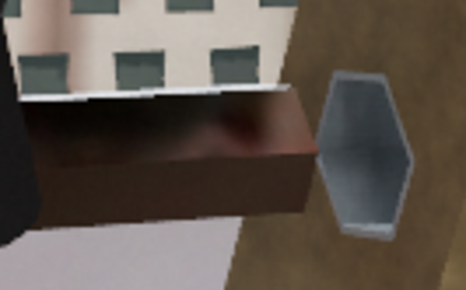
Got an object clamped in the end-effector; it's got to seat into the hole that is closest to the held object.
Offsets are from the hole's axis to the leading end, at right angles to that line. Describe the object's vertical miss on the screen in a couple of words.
Too far up
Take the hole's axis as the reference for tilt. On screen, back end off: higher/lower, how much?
Lower, 2.2°
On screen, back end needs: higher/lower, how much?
Higher, 2.2°
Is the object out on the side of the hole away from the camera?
Yes
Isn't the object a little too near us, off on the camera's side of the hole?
No
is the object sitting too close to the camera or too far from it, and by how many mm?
too far from the camera, 3 mm
